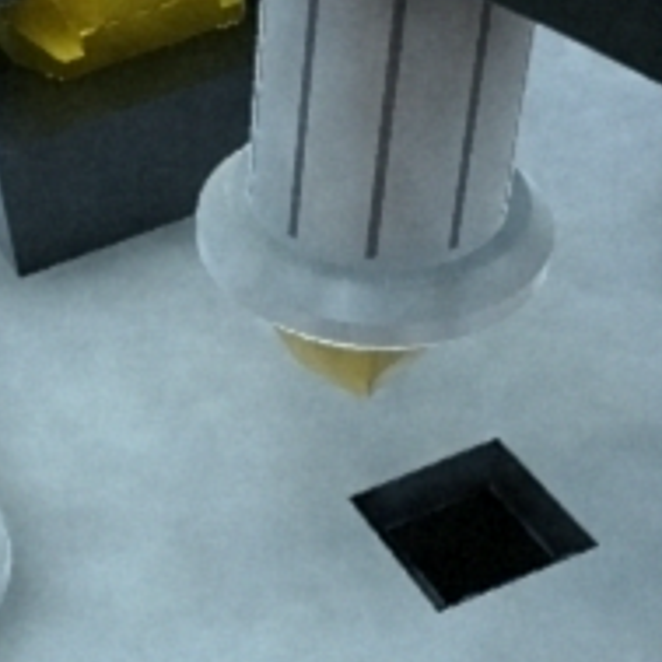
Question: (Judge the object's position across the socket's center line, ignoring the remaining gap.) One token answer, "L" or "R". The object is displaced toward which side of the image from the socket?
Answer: L
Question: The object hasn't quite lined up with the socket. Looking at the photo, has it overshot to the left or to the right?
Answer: It has overshot to the left.
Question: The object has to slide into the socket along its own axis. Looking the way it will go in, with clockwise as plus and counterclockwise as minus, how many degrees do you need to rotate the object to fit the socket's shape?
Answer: +23°
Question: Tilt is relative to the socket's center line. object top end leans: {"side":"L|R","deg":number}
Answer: {"side":"R","deg":7}
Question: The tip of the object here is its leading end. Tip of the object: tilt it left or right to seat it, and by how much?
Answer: Right by 7°
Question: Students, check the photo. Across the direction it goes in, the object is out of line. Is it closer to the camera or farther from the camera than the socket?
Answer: Farther
